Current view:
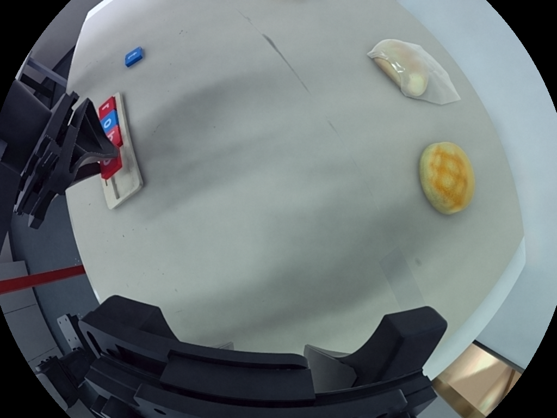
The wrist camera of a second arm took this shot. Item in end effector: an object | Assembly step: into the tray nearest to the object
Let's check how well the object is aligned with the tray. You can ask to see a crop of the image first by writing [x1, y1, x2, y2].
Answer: [60, 100, 170, 210]
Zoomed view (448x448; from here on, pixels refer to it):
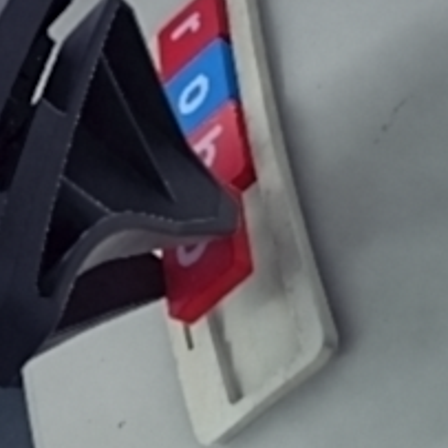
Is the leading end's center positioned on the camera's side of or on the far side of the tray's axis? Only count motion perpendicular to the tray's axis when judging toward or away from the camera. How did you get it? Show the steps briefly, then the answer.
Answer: Leading end at [214, 257], tray at [239, 282]
Gap along the axis ≈ 12.1 mm
Pushed straight in, it lands at [239, 267]
Its miss has a component of 4.8 px away from the camera
Scale that way ≈ 2.01 px/mm
Offset = 4.8 / 2.01 = 2.4 mm
Answer: Far side
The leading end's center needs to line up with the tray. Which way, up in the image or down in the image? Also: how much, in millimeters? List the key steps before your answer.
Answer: Leading end at [214, 257], tray at [239, 282]
Gap along the axis ≈ 12.1 mm
Pushed straight in, it lands at [239, 267]
Its miss has a component of 14.7 px up in the image
Scale that way ≈ 3.27 px/mm
Offset = 14.7 / 3.27 = 4.5 mm
Answer: Down, 4.5 mm
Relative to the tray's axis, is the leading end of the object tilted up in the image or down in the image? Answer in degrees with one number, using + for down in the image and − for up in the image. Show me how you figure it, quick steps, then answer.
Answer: Leading end at [214, 257]
10 mm back along its center line: [192, 247]
If it were straight, that would be at [193, 249]
The difference has a component of 1.6 px up in the image
At about 3.49 px/mm, that's 1.6 / 3.49 = 0.5 mm
Its back end leans asin(0.5 / 10) = 3° that way, so its leading end points down in the image
Answer: 3
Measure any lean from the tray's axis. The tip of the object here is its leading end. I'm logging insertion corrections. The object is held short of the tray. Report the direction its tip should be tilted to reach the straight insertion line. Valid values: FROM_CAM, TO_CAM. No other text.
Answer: FROM_CAM
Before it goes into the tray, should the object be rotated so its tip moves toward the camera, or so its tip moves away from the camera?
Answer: It should be rotated so its tip moves away from the camera.
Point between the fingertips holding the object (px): [204, 250]
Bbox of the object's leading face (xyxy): [178, 187, 256, 329]
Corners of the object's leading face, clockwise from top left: [178, 244], [242, 187], [256, 272], [189, 329]
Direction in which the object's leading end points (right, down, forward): [0.02, 0.12, 0.99]
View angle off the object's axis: 52 deg
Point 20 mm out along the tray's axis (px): [197, 268]
